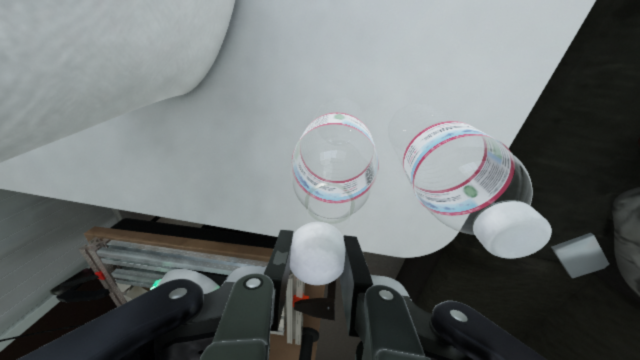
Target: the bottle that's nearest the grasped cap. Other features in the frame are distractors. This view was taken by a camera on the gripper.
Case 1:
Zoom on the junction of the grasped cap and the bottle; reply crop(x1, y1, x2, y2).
crop(270, 170, 380, 280)
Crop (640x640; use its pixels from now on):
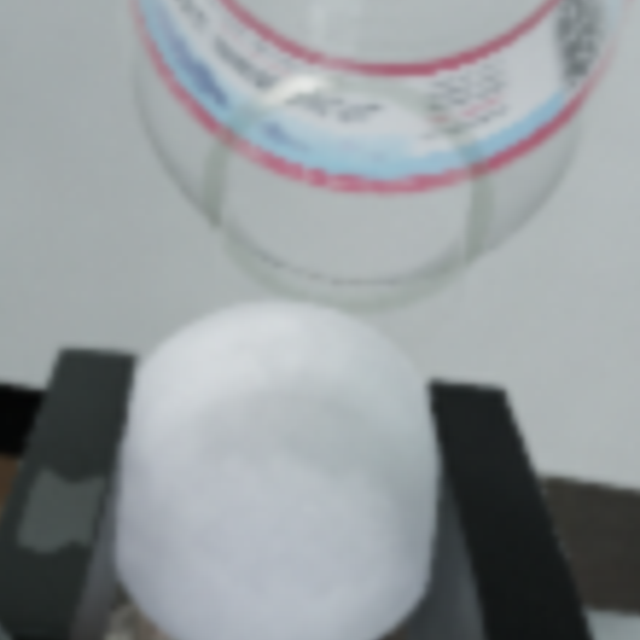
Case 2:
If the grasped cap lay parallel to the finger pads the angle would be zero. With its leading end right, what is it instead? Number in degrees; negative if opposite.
-0.3
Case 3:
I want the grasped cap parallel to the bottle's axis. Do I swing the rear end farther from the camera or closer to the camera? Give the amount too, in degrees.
Farther, 19.0°
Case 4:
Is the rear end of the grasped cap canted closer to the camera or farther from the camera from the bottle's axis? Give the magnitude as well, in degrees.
Closer, 19.0°
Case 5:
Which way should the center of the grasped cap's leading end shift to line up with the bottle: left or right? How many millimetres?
Right, 3 mm
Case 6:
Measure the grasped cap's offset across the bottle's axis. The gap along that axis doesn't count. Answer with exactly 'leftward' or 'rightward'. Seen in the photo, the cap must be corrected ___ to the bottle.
rightward
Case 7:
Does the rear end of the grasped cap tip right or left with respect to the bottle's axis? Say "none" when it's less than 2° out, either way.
Right
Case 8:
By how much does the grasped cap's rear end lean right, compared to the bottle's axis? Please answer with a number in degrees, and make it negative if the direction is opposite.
4.7
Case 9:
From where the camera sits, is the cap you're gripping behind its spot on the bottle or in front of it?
Behind
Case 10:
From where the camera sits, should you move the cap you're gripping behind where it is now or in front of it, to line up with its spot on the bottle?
In front
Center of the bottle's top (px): x=337, y=270
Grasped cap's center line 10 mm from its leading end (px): x=277, y=513
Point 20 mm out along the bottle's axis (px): x=316, y=441
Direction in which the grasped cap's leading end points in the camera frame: [-0.01, -0.19, 0.98]
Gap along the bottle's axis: 9 mm
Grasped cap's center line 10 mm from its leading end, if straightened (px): x=262, y=545
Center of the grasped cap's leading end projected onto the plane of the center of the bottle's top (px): x=288, y=382
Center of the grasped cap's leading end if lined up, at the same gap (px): x=329, y=336
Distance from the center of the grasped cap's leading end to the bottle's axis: 14 mm
